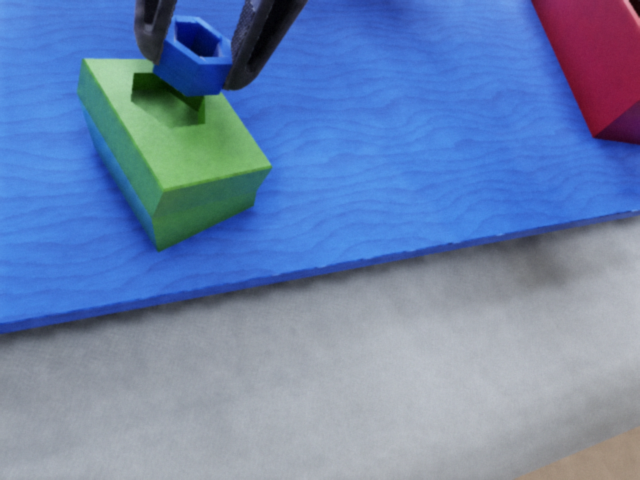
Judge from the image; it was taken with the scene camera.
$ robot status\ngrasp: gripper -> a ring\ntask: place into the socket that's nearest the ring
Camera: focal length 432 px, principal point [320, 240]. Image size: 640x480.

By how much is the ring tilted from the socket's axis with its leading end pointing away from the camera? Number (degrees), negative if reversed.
0
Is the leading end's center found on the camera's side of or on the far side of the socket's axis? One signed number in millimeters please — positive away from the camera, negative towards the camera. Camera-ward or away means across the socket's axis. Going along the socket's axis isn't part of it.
6.3
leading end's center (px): [187, 72]
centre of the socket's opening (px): [170, 98]
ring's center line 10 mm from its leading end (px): [197, 45]
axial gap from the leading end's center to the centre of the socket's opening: 7.1 mm
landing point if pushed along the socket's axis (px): [180, 89]
